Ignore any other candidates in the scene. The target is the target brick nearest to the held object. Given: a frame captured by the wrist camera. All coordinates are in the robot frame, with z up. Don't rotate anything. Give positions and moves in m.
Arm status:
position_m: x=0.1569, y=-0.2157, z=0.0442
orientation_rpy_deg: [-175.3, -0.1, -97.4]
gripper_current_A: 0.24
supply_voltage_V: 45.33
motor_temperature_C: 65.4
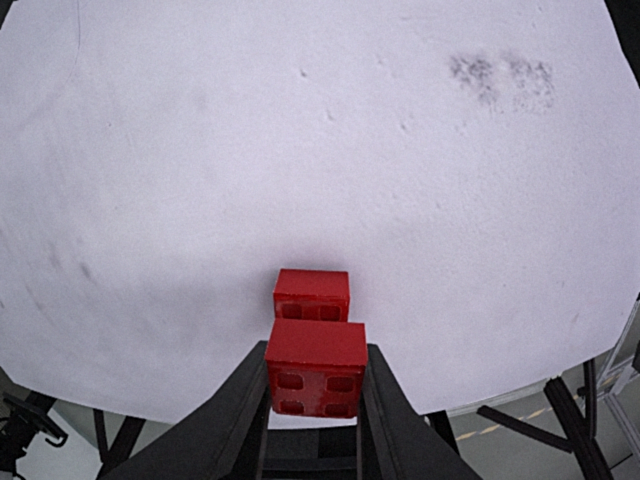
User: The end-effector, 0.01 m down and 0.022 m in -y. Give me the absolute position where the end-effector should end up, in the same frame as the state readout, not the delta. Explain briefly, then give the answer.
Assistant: Now at x=0.1569, y=-0.2157, z=0.0442
Move by x=0.0000, y=-0.0220, z=-0.0100
x: 0.1569 + 0.0000 = 0.1569
y: -0.2157 - 0.0220 = -0.2377
z: 0.0442 - 0.0100 = 0.0342
=> x=0.1569, y=-0.2377, z=0.0342
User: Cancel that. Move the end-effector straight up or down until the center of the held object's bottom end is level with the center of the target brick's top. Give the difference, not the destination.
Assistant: x=0.0000, y=0.0000, z=-0.0165
